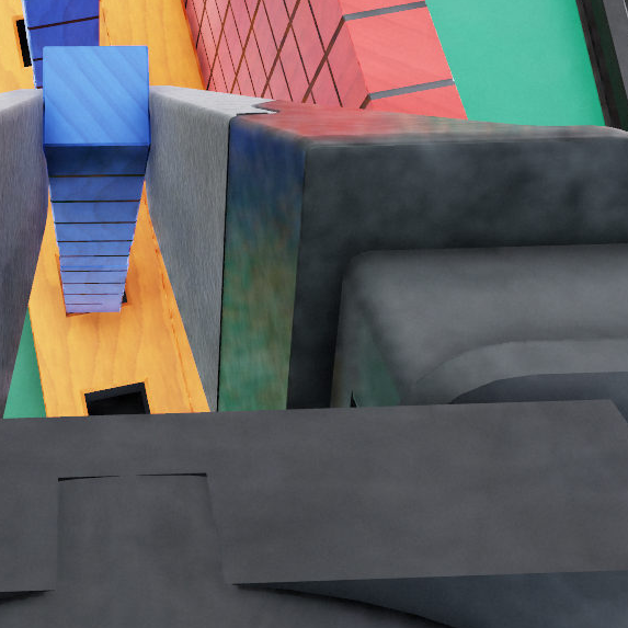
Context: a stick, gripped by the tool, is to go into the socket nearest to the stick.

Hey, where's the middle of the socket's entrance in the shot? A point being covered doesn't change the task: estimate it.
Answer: [93, 278]

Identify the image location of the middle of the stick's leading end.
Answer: [93, 285]

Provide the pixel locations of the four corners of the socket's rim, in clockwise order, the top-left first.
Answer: [56, 254], [117, 242], [129, 302], [68, 315]

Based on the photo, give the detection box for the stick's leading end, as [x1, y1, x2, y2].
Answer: [66, 258, 120, 312]

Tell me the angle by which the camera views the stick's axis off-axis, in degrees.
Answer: 10°

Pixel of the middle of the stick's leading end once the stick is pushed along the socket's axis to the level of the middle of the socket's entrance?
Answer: [93, 286]

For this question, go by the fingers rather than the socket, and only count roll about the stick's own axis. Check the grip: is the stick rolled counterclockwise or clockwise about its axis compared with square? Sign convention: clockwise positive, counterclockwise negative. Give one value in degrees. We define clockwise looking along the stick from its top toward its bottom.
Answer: 1

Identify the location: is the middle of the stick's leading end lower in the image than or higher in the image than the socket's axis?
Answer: Lower

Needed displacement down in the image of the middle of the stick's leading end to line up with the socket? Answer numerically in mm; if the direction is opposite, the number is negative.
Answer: -2

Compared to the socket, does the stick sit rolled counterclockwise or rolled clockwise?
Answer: Clockwise

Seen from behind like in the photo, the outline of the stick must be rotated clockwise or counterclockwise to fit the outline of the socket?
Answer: counterclockwise

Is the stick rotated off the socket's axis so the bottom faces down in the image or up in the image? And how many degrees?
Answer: Up, 2°

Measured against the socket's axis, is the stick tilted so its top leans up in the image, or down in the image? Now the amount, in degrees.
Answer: Down, 2°
